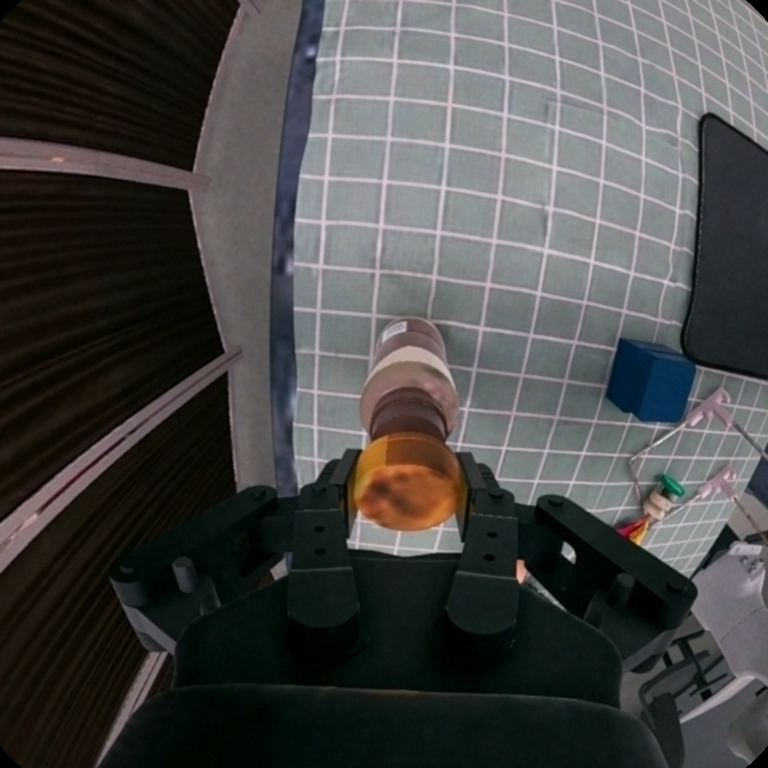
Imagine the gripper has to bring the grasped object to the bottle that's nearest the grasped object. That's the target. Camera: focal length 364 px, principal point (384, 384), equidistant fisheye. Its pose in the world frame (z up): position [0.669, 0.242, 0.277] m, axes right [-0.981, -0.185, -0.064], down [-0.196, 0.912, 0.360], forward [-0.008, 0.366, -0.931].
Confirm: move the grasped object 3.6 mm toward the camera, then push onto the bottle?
Not yet. That move goes the wrong way. Tilt the grasped object's rear end 10.3° toward the camera, pivoting on its leading end. Shift the grasped object 3.6 mm away from the camera. Then guide it straight on.
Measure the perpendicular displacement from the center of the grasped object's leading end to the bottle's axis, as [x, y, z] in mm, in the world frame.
[-0.6, 3.5, 0.0]
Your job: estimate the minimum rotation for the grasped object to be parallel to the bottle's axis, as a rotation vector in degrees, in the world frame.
[10, 1, 0]
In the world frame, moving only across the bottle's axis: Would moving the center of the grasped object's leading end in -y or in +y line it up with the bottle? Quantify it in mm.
+y, 3.5 mm
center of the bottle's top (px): (408, 449)
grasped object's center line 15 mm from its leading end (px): (407, 499)
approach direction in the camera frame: [0.06, -0.36, 0.93]
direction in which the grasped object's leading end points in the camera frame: [0.07, -0.52, 0.85]
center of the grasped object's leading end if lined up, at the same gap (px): (407, 478)
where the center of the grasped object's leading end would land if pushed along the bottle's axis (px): (408, 442)
